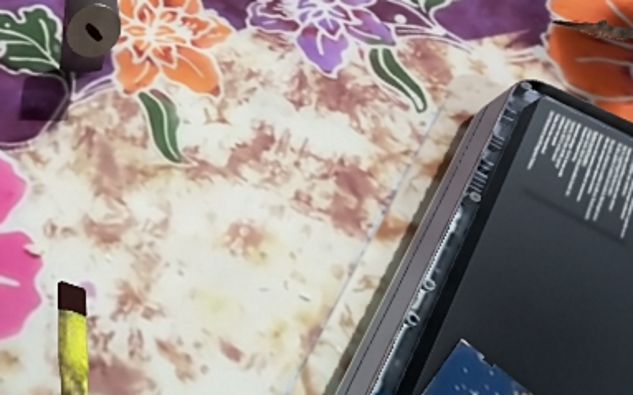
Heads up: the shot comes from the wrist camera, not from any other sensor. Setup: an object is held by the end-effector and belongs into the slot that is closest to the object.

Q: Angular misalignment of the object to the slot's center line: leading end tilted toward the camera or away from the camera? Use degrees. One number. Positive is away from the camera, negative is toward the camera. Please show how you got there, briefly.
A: If it were straight, the object would be seen about 61° from end-on
It's seen about 61° from end-on
Its back end leans 61 - 61 = 0°
Final answer: 0
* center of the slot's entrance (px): (93, 32)
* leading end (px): (71, 285)
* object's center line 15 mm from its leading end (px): (72, 330)
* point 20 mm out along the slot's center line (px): (96, 57)
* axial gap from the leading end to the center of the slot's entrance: 138.9 mm
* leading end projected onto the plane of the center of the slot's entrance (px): (63, 32)
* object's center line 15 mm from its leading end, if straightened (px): (72, 330)
